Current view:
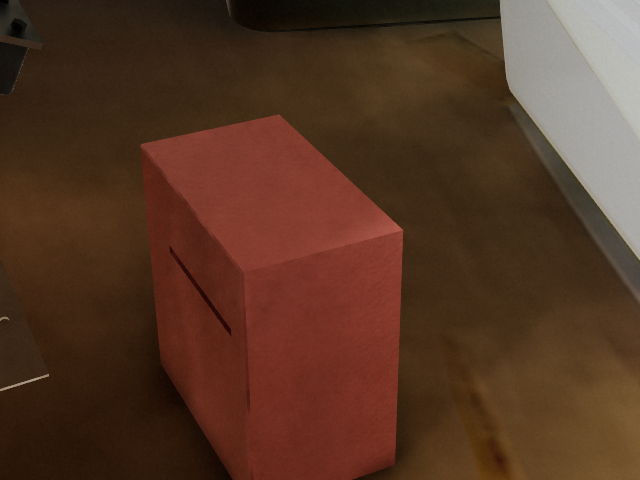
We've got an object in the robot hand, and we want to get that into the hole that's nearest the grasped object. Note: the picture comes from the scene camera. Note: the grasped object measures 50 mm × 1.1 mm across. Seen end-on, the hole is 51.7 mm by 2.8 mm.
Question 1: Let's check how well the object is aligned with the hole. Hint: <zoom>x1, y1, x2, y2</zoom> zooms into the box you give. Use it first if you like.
<zoom>0, 100, 380, 480</zoom>
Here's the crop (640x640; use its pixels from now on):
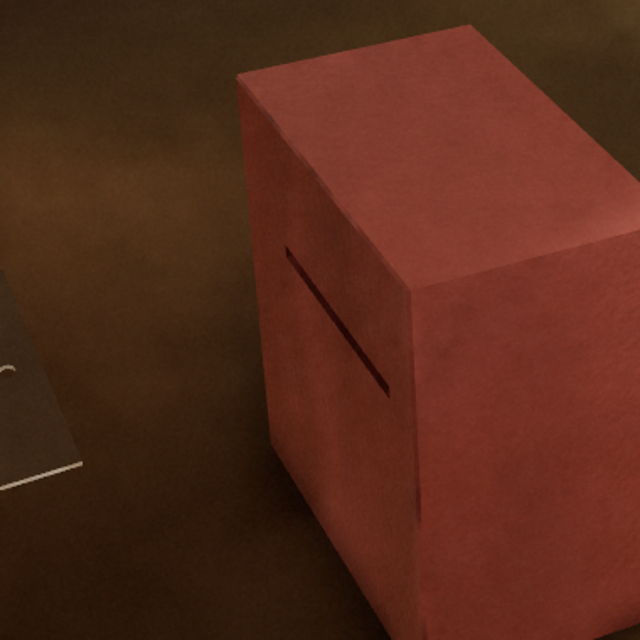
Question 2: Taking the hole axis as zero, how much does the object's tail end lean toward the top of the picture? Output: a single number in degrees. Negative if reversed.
-1
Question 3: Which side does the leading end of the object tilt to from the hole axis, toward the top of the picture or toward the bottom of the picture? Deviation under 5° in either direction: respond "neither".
neither
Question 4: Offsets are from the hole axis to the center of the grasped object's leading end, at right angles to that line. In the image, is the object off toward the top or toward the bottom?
Top
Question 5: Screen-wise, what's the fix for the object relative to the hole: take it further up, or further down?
Take it further down on the screen.
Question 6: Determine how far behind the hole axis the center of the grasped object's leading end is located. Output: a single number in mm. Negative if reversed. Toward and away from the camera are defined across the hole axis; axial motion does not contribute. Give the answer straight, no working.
40.2
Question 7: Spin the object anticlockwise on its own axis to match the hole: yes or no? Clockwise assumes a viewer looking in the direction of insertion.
Yes
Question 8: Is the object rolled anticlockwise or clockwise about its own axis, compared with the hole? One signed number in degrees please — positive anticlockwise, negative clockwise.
-17
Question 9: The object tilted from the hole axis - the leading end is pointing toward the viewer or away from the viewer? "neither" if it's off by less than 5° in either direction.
neither
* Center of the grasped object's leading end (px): [41, 363]
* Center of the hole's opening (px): [334, 318]
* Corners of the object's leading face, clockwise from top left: [2, 269], [82, 461], [82, 465], [3, 273]
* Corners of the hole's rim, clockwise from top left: [285, 244], [389, 386], [390, 400], [286, 256]
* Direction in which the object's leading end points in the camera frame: [0.89, -0.26, 0.38]
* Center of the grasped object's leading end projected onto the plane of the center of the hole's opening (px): [274, 302]
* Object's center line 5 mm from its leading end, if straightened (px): [15, 370]
